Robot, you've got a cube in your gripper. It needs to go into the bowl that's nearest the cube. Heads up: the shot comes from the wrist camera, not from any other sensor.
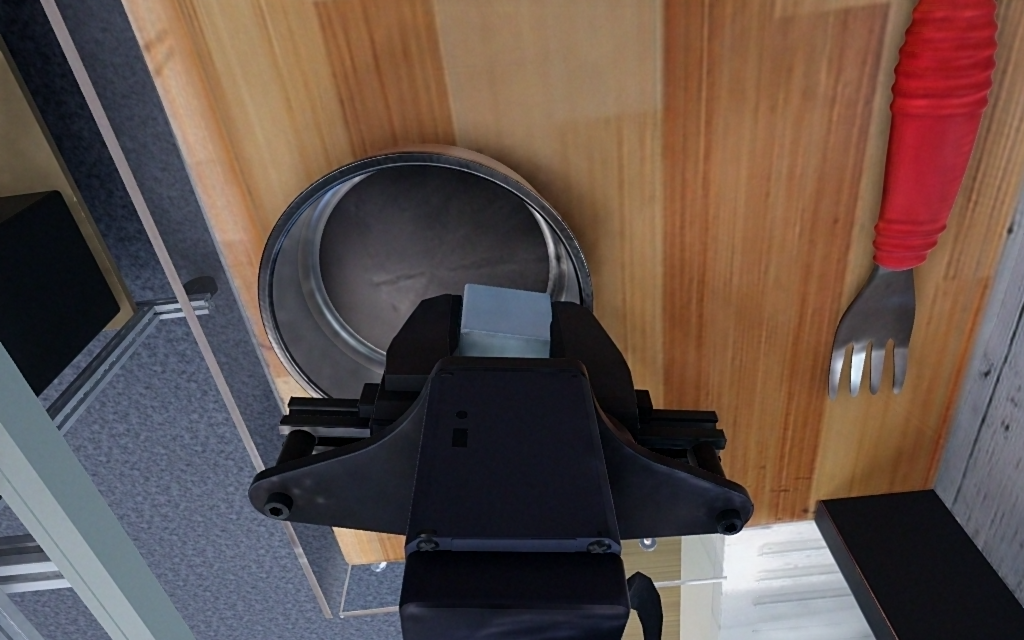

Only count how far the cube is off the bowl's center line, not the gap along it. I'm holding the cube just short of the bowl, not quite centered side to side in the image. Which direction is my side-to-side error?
Rightward.
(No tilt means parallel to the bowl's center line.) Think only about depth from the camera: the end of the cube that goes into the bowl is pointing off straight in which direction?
Toward the camera
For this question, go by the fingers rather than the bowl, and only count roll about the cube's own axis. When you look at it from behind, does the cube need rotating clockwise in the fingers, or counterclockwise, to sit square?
counterclockwise
